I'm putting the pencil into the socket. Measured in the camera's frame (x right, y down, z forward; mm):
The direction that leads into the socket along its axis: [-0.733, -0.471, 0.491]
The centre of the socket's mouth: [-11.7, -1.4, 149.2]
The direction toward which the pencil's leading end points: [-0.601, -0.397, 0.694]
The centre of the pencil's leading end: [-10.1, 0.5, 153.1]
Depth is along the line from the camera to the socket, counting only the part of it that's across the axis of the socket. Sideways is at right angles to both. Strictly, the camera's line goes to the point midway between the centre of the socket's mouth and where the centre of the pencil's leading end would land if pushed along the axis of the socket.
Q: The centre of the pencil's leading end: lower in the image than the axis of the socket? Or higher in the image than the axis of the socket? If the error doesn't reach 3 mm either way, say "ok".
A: ok
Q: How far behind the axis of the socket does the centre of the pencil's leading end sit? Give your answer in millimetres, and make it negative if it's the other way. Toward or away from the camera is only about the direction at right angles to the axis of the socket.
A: 4.6
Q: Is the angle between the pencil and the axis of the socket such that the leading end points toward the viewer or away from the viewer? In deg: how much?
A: 14° away
